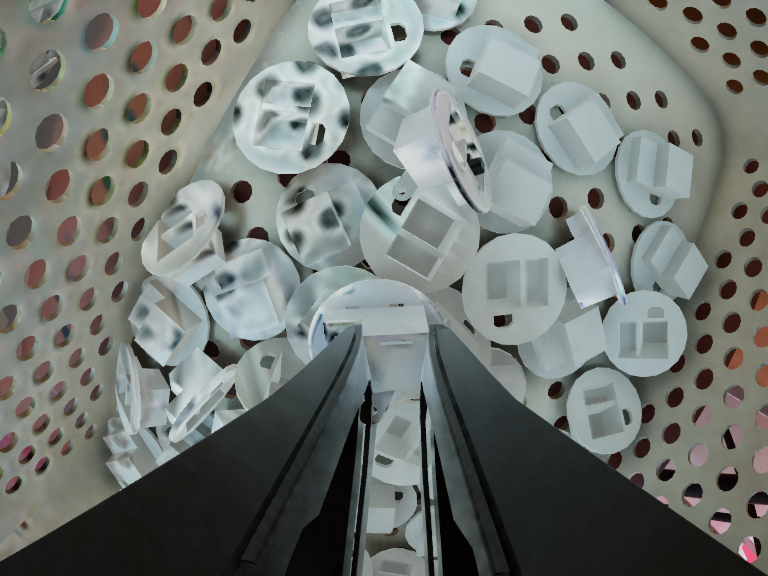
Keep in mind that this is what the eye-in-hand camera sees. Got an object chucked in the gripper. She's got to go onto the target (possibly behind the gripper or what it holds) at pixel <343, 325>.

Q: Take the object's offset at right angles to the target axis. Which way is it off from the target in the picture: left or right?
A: Right
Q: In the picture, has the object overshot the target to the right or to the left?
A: It has overshot to the right.
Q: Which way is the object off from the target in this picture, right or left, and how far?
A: Right, 9.5 mm
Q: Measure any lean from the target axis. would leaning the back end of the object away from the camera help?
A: no
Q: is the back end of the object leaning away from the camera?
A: yes
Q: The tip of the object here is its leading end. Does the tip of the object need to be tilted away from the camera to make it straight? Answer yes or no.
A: yes
